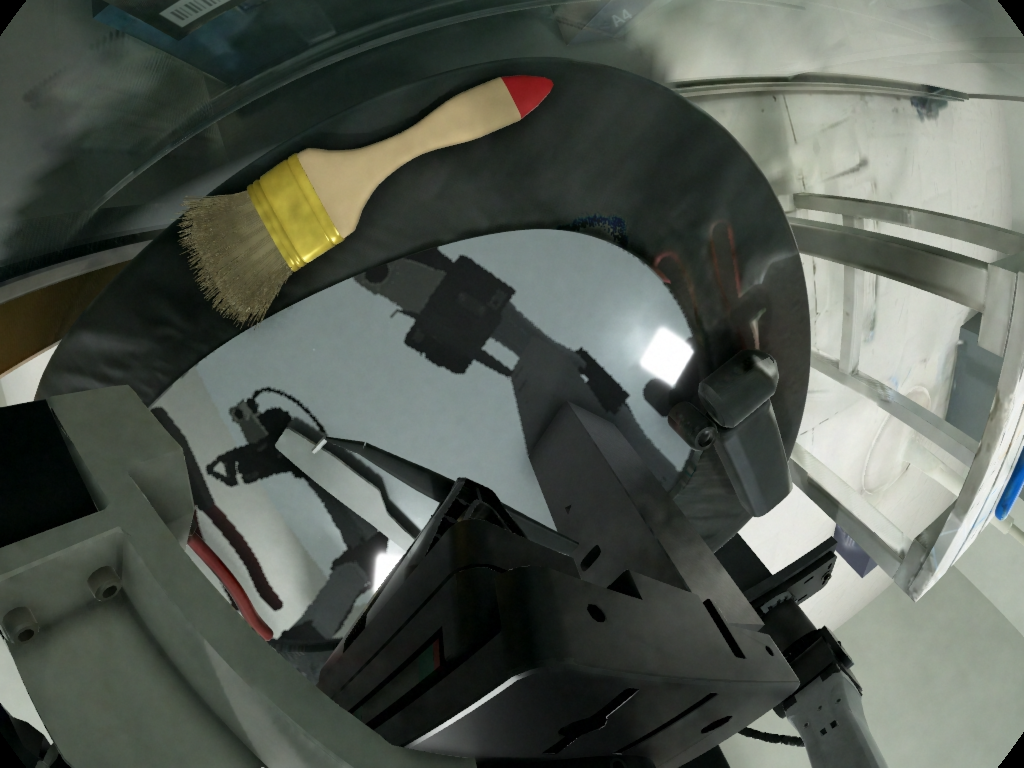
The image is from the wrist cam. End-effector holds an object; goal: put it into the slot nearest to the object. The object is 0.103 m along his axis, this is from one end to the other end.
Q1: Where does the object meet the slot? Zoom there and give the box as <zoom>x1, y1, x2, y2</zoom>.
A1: <zoom>480, 470, 630, 620</zoom>
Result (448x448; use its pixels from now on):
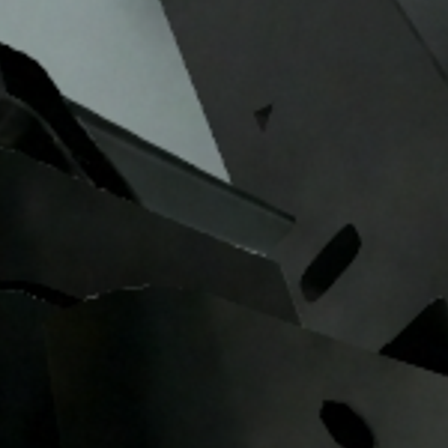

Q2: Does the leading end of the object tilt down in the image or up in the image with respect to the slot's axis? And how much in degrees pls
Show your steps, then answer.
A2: Leading end at [278, 236]
20 mm back along its center line: [160, 186]
If it were straight, that would be at [153, 199]
The difference has a component of 14.8 px up in the image
At about 7.95 px/mm, that's 14.8 / 7.95 = 1.9 mm
Its rear end leans asin(1.9 / 20) = 5° that way, so its leading end points down in the image
Answer: 5° down

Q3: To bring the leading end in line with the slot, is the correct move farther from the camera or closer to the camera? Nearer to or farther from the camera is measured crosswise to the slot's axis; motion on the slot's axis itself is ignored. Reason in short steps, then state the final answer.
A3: Leading end at [278, 236], slot at [329, 263]
Gap along the axis ≈ 12.6 mm
Pushed straight in, it lands at [349, 255]
Its miss has a component of 16.4 px closer to the camera
Scale that way ≈ 4.51 px/mm
Offset = 16.4 / 4.51 = 3.6 mm
Answer: Farther

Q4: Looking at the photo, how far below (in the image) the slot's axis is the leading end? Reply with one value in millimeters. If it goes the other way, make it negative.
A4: -1.9
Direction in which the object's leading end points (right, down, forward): [0.80, 0.50, 0.33]
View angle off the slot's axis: 51°
